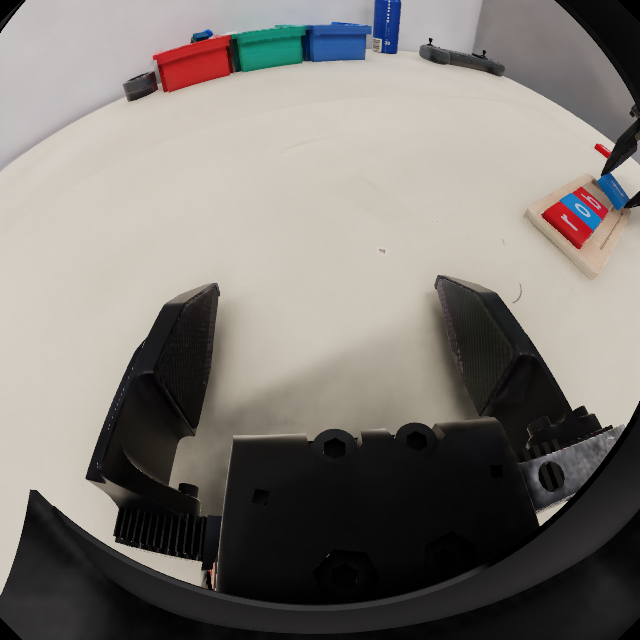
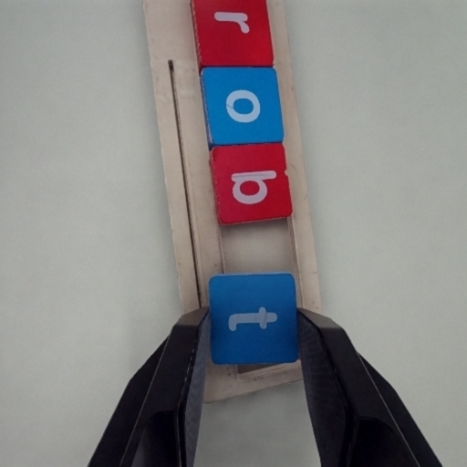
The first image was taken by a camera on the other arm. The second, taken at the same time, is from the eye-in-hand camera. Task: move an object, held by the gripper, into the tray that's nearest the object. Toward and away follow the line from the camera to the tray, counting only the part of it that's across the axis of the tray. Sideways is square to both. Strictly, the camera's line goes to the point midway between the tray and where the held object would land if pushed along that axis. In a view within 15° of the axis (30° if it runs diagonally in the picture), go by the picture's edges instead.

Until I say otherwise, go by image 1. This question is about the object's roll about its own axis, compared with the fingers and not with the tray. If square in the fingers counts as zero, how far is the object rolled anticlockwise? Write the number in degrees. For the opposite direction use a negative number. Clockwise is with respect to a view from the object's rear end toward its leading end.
4
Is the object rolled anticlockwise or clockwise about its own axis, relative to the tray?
Clockwise
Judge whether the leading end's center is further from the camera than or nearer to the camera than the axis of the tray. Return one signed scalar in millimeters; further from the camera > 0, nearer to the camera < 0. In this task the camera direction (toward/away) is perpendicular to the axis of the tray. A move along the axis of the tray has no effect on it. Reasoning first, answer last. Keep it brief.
Image 1: leading end at x=611, y=193, tray at x=599, y=194
Image 2: leading end at x=252, y=312, tray at x=265, y=295
Let g be the gap along the axis, d the offset away from image 1's camera, and s the offset downward in image 1
s ≈ 9.0 mm
In image 1 it looks 8.5 mm out along the axis: 0.96 g + 0.28 d = 8.5
In image 2 it looks 8.8 mm across the axis (down is positive): 0.72 d + 0.69 s = 8.8
Solving: g = 7.8 mm, d = 3.6 mm
Final answer: 3.6
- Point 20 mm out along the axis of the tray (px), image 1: x=609, y=178
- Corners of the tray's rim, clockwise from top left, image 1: x=577, y=189, x=593, y=178, x=617, y=199, x=606, y=214
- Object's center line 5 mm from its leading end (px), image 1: x=614, y=190
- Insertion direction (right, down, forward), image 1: [0.02, 0.52, 0.85]
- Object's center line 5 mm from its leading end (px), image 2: x=252, y=316
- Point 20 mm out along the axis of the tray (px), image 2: x=283, y=306
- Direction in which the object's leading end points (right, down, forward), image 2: [0.04, 0.06, 1.00]
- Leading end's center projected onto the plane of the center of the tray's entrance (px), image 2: x=247, y=307
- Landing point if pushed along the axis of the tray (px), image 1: x=607, y=199
